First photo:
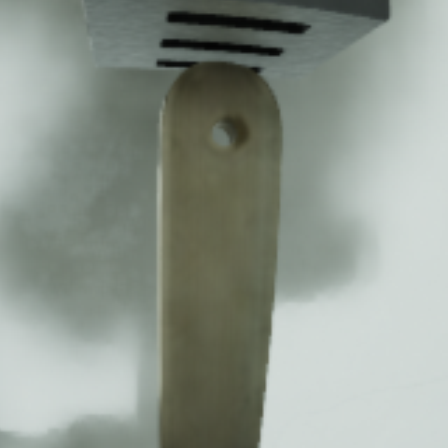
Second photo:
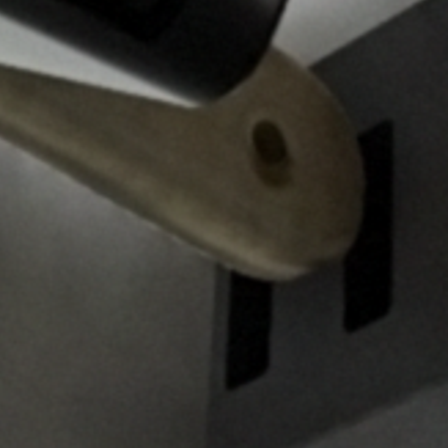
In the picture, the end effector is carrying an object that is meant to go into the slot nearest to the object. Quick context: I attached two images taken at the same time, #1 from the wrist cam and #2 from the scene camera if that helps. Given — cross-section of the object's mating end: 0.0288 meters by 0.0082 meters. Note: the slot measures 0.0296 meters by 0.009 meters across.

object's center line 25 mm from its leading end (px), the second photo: (208, 131)
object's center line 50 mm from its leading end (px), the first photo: (217, 266)
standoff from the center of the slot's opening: 4.6 mm
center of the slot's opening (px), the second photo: (368, 224)
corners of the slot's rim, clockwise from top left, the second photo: (346, 141), (393, 115), (391, 313), (342, 337)
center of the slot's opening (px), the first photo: (222, 47)
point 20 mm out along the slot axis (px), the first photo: (220, 125)

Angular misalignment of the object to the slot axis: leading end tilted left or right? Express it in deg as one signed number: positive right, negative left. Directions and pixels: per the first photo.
-1

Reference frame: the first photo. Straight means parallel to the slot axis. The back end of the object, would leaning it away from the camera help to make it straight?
Yes
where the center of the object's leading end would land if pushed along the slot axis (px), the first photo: (221, 46)
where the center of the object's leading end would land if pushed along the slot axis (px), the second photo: (370, 222)
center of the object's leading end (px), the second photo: (344, 209)
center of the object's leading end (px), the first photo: (221, 64)

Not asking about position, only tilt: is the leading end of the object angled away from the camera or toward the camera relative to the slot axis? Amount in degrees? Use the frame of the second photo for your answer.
away, 4°
